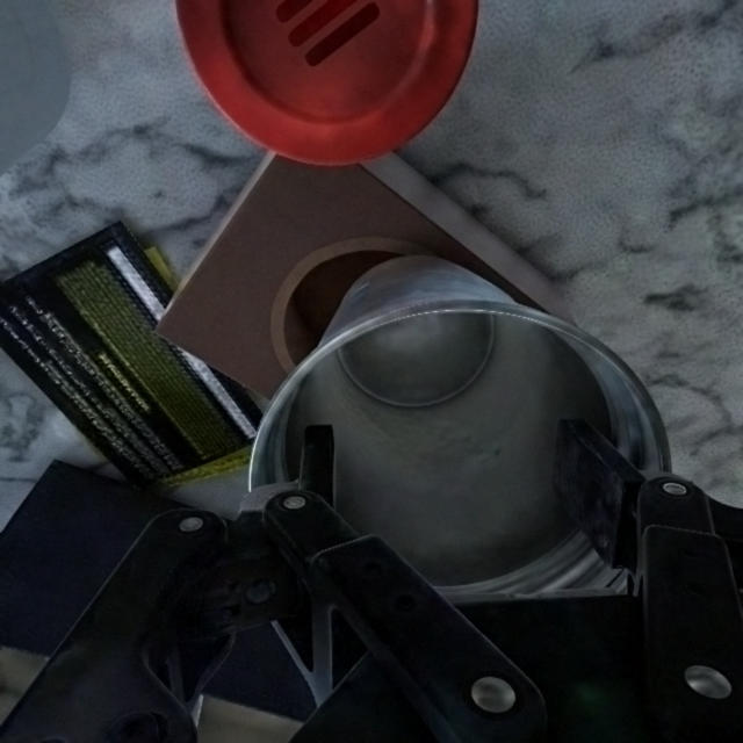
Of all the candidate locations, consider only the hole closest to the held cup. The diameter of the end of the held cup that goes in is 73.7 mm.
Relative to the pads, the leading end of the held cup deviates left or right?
right
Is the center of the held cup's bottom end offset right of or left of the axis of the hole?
right
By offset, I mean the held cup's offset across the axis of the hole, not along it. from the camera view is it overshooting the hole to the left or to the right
to the right
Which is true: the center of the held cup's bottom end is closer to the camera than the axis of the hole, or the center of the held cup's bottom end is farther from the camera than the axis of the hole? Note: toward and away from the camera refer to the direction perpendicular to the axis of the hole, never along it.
closer
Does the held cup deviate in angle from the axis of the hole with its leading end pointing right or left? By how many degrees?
left, 1°
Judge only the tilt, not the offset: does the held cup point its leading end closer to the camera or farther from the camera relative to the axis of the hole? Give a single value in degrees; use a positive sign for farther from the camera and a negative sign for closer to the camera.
11
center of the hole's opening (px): [372, 332]
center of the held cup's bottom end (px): [415, 331]
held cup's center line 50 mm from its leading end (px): [428, 380]
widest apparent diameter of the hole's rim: 177 px
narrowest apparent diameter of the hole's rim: 153 px
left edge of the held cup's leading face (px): [338, 338]
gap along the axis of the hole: 7 mm
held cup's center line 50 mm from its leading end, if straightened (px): [426, 404]
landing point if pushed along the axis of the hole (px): [414, 322]
